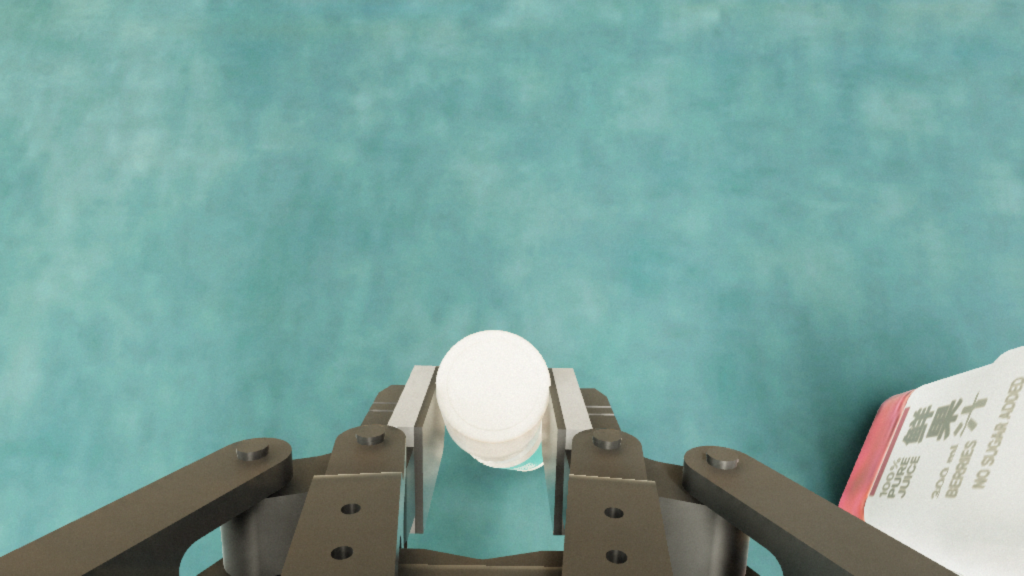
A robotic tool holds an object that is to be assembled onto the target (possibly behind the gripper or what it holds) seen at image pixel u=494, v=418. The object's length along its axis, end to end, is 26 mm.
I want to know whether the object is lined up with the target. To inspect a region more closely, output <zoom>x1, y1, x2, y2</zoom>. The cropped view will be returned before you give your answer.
<zoom>410, 300, 610, 500</zoom>
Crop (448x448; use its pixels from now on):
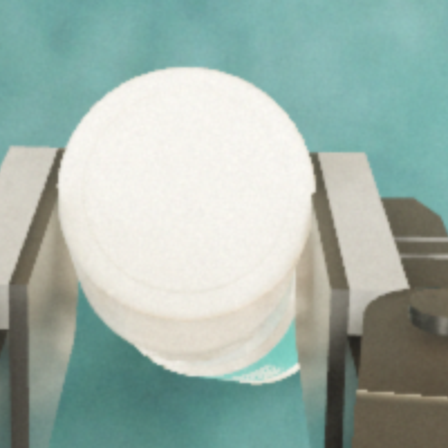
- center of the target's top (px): [189, 265]
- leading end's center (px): [185, 243]
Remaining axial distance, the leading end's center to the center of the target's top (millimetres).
Can't tell exactly when looking along the axis: probably 0 to 10 mm. A side view would help.
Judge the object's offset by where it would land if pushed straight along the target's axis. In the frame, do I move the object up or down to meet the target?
down
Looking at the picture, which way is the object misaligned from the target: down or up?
Up
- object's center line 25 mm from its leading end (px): [186, 190]
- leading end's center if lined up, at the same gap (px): [183, 260]
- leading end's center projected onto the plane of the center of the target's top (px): [191, 247]
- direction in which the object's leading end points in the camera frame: [-0.03, 0.38, 0.93]
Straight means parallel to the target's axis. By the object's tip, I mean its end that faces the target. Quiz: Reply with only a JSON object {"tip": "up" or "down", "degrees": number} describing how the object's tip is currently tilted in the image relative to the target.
{"tip": "down", "degrees": 5}
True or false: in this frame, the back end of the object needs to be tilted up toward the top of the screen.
False
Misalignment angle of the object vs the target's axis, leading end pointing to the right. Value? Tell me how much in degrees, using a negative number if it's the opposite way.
-9
